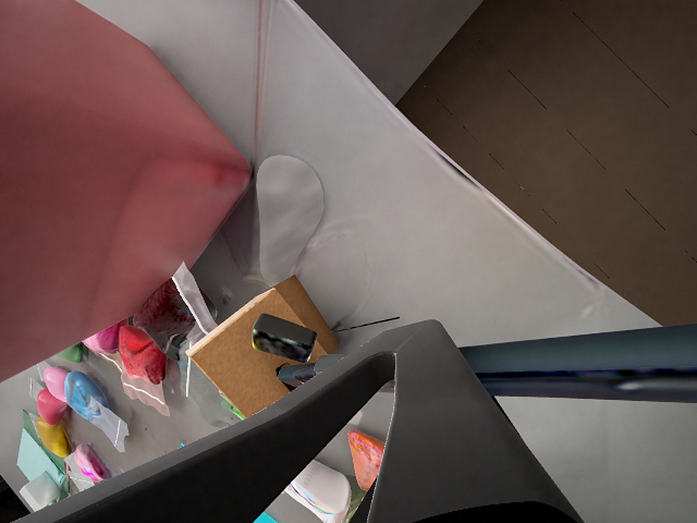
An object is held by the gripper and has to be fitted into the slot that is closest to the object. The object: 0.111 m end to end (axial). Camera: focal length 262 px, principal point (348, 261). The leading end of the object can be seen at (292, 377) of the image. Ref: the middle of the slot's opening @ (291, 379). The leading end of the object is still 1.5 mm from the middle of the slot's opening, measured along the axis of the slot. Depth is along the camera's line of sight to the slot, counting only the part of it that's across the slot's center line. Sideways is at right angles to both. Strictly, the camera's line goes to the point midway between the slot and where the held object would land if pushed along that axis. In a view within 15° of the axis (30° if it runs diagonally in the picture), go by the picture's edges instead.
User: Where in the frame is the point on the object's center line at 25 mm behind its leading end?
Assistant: (329, 377)
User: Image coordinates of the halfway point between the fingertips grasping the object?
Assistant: (436, 364)
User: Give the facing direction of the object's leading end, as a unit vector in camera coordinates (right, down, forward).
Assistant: [-0.66, 0.31, 0.68]
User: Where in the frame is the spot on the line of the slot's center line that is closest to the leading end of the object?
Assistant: (292, 379)
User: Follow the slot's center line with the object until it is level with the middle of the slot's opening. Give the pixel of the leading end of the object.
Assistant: (290, 377)
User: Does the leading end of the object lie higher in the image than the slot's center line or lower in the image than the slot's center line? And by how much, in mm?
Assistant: 0.5 mm higher
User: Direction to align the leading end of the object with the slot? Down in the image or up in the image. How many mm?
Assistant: 0.5 mm down
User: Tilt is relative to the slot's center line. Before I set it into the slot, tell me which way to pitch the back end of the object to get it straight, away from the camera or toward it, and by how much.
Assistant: Toward the camera by 6°
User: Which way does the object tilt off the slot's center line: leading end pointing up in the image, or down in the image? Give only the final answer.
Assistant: Down
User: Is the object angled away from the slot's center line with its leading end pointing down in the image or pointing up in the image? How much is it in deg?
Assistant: 9° down
